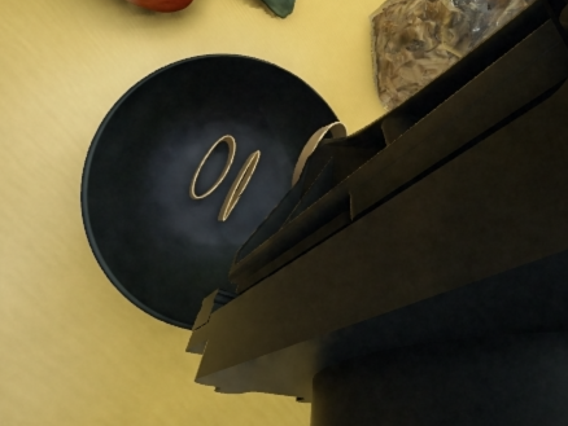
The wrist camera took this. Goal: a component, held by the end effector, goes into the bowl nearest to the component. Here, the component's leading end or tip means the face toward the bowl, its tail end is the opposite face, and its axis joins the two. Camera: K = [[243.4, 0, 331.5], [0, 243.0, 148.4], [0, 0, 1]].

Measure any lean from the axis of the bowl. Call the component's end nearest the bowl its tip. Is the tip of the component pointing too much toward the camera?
No

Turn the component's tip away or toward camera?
toward

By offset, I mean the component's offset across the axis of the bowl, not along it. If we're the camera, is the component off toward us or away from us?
away from us

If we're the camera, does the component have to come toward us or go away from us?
toward us
